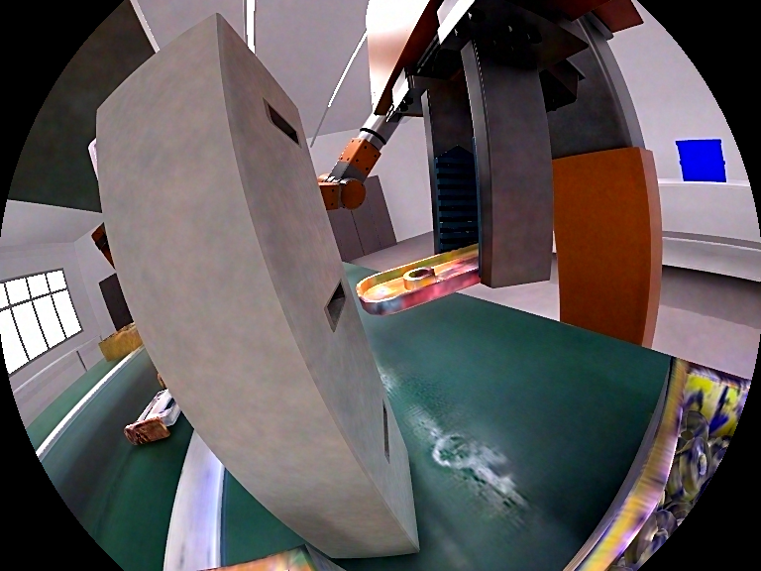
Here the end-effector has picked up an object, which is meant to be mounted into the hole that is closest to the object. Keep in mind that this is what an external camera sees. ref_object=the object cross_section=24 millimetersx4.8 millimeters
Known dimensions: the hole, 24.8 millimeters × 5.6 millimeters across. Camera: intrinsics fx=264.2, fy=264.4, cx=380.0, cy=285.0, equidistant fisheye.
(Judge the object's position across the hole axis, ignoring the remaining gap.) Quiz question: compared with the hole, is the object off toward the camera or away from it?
Away from it
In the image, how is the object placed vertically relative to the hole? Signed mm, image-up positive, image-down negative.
-1.4 mm
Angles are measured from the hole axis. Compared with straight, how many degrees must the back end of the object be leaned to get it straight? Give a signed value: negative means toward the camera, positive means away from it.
-10°
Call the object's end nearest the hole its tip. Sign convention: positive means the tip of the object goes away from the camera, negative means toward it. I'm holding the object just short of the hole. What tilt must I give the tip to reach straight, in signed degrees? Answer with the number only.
10
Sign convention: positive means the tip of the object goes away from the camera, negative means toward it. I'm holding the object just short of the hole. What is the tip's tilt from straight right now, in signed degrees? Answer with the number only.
-10
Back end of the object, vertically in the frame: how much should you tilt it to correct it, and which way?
3°, down
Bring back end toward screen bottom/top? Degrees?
Toward screen bottom, 3°
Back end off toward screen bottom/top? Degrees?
Toward screen top, 3°
